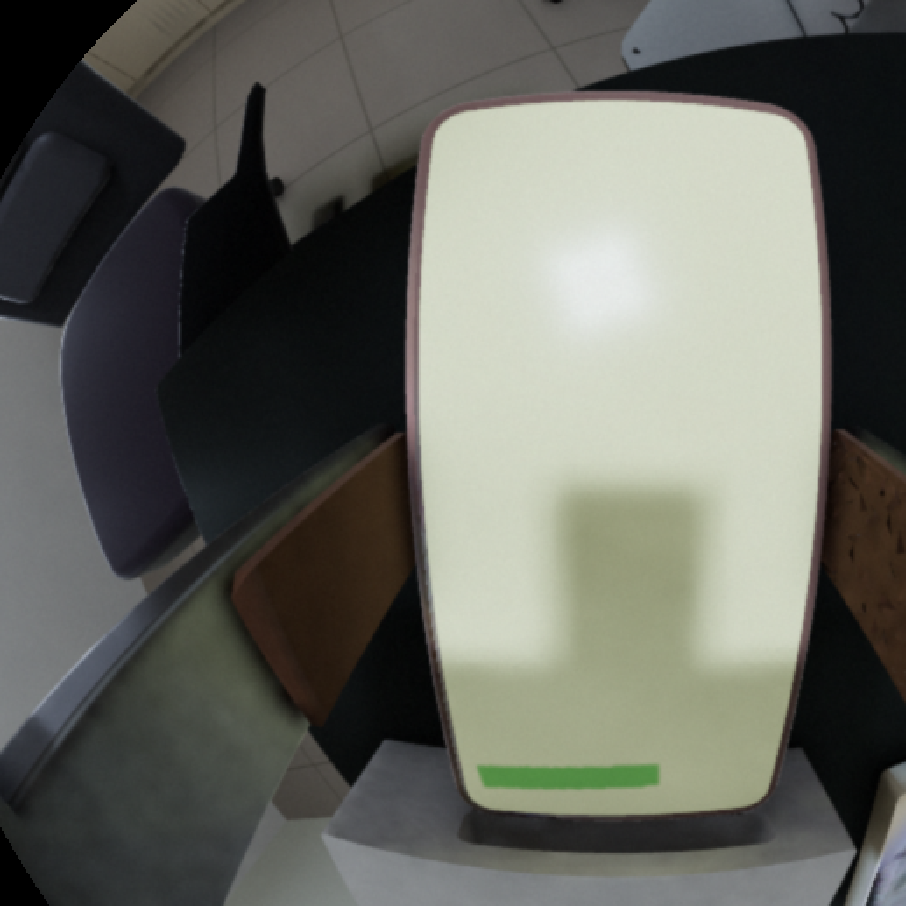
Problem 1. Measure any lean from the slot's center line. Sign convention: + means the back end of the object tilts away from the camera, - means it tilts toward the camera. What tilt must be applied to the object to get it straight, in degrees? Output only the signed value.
+2
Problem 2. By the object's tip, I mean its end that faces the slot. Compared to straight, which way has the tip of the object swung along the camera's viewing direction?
Away from the camera
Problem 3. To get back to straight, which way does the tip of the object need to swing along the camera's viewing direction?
Toward the camera
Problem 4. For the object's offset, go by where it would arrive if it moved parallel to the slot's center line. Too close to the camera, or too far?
Too far.
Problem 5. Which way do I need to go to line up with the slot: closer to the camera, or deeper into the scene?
Closer to the camera.
